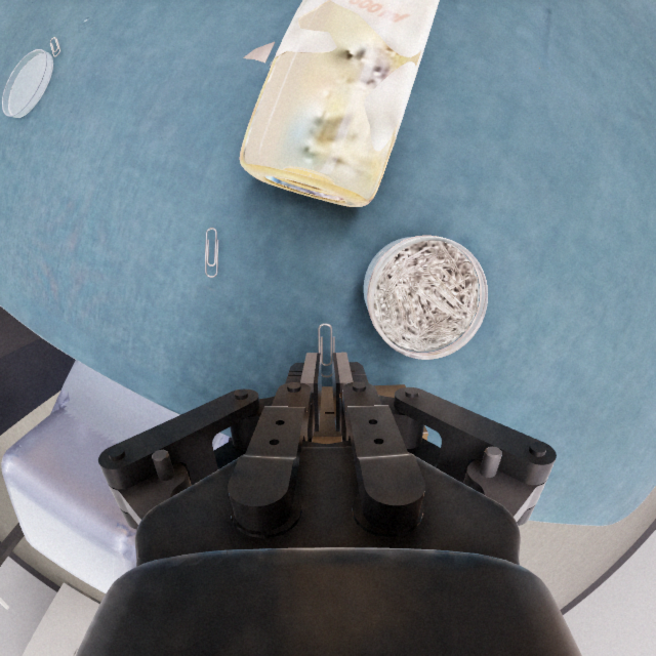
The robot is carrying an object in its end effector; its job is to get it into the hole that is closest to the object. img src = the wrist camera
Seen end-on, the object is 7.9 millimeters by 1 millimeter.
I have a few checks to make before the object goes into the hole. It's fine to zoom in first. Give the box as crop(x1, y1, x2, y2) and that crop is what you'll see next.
crop(260, 320, 380, 440)
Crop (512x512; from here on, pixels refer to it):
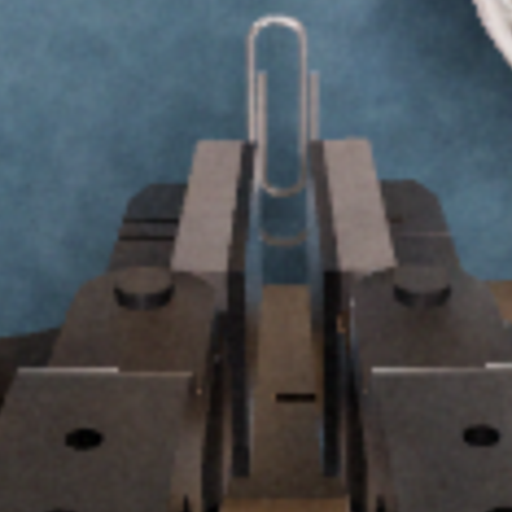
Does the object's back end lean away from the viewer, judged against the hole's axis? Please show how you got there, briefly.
Leading end at x=284, y=245
20 mm back along its center line: x=282, y=87
If it were straight, that would be at x=281, y=83
The difference has a component of 4.1 px toward the viewer
At about 2.83 px/mm, that's 4.1 / 2.83 = 1.4 mm
Its back end leans asin(1.4 / 20) = 4° that way, so its leading end points away from the viewer
=> no
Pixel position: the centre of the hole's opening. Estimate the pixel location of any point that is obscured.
x=307, y=397
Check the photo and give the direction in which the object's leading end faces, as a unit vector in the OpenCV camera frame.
[0.01, 0.94, 0.35]
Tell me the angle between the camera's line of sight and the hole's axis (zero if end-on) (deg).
59
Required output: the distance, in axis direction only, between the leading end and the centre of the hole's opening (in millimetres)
20.4
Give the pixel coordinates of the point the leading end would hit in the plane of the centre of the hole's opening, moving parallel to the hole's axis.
x=287, y=395
